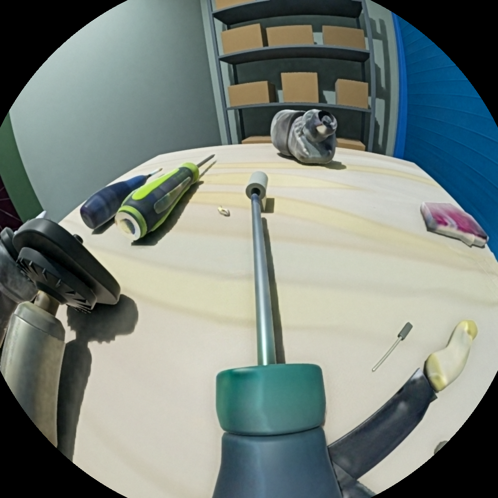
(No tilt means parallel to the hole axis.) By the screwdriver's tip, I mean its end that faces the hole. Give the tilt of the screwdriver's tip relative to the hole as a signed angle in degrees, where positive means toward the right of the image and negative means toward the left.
-9°
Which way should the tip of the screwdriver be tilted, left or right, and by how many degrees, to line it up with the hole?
Right, 9 degrees
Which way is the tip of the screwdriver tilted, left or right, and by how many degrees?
Left, 9 degrees
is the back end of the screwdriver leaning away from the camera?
no
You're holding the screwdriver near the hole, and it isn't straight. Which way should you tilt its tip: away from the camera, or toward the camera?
toward
